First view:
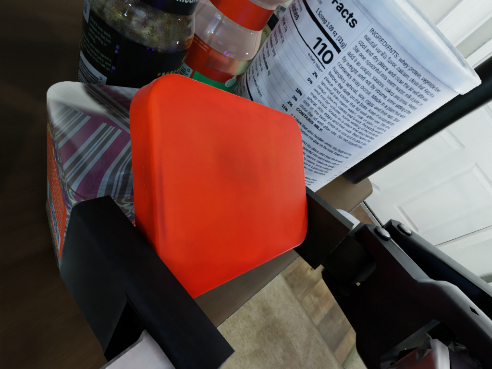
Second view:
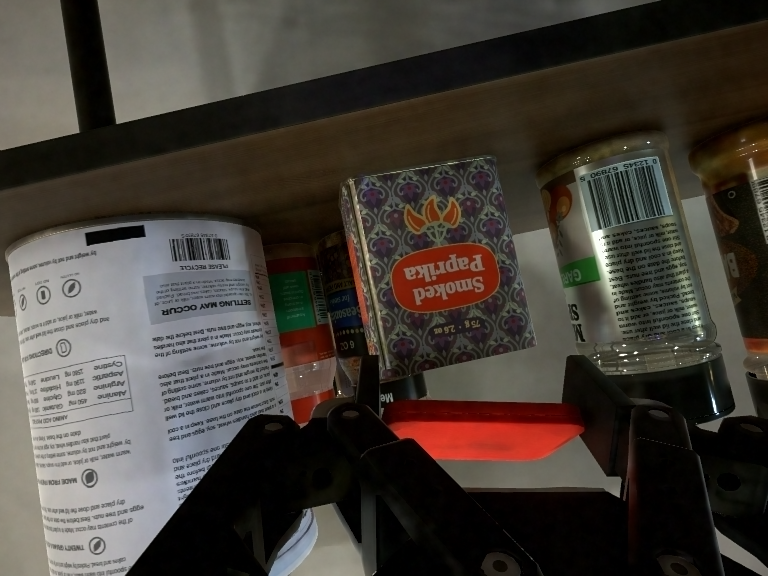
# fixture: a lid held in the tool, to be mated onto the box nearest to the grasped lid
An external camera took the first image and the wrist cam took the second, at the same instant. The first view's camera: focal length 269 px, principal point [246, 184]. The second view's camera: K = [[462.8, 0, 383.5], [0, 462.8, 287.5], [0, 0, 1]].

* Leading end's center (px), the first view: [236, 183]
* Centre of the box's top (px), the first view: [162, 135]
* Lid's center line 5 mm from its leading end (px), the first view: [250, 182]
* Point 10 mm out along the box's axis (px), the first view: [171, 117]
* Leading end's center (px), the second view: [471, 423]
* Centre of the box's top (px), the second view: [450, 359]
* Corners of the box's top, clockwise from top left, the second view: [372, 371], [503, 343], [544, 345], [380, 380]
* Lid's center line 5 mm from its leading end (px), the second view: [473, 438]
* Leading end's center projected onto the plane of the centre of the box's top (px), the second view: [459, 366]
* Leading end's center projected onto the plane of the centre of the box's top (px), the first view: [207, 213]
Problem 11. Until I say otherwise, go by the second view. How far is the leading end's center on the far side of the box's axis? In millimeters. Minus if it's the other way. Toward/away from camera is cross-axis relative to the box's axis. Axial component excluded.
-32.3
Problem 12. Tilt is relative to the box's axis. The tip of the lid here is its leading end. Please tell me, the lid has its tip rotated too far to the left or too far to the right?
Too far to the right.
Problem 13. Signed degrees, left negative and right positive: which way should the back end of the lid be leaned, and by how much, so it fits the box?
+6°
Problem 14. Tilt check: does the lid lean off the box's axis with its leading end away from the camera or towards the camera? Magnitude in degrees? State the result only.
Away, 30°
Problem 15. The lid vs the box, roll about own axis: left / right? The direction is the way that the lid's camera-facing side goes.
Right
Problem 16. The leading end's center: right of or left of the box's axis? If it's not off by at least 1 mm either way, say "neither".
Right
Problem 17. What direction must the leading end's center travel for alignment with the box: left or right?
Left
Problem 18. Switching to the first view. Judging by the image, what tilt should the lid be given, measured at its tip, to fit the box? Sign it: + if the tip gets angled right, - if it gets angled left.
30°
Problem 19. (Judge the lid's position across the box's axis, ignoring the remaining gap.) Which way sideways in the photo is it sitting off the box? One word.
right
